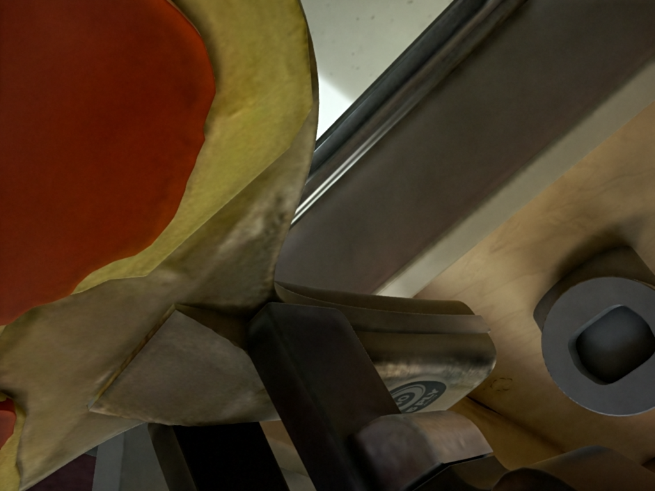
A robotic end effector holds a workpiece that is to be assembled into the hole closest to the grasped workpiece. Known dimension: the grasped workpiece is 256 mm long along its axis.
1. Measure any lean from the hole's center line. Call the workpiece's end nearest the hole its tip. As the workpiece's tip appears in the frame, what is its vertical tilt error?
Tip tilted down

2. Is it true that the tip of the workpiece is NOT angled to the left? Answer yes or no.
yes

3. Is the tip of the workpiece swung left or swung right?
It's swung right.

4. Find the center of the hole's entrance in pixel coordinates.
(610, 345)

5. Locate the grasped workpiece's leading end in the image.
(443, 358)

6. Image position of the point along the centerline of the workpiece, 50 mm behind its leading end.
(331, 351)

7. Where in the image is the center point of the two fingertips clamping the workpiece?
(241, 365)

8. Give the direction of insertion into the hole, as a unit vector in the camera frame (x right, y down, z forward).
[0.59, 0.10, 0.80]

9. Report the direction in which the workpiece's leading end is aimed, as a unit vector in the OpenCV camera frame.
[0.64, 0.17, 0.75]

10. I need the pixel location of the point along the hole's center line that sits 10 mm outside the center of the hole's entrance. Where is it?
(605, 345)

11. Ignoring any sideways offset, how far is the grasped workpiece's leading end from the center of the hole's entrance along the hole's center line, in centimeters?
Can't tell exactly when looking along the axis: probably 12.10 to 15.50 cm. A side view would settle it.

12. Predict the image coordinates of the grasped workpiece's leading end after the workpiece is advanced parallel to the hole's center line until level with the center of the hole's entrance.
(584, 345)
